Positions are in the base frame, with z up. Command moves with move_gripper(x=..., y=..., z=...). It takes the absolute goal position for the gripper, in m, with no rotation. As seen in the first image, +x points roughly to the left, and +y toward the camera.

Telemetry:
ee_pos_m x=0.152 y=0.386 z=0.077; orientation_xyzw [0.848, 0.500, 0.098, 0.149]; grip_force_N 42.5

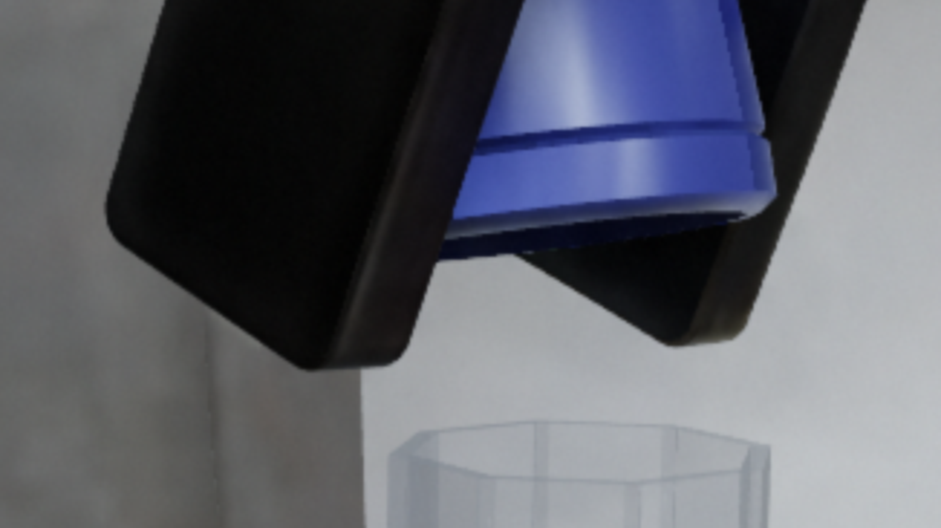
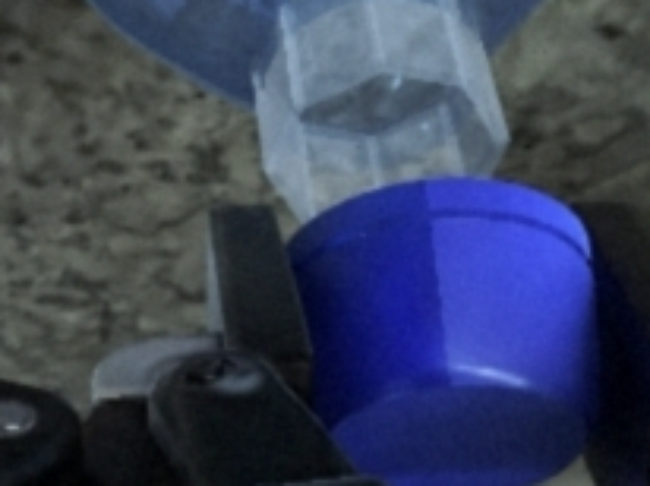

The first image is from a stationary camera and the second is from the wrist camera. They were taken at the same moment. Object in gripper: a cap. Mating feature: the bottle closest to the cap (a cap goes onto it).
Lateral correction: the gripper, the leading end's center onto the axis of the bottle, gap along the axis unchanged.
move_gripper(x=0.149, y=0.385, z=0.077)
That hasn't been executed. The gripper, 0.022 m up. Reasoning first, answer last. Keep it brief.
Now at x=0.152 y=0.386 z=0.077
Move by x=0.000 y=0.000 z=0.022
x: 0.152 + 0.000 = 0.152
y: 0.386 + 0.000 = 0.386
z: 0.077 + 0.022 = 0.099
So: move_gripper(x=0.152, y=0.386, z=0.099)
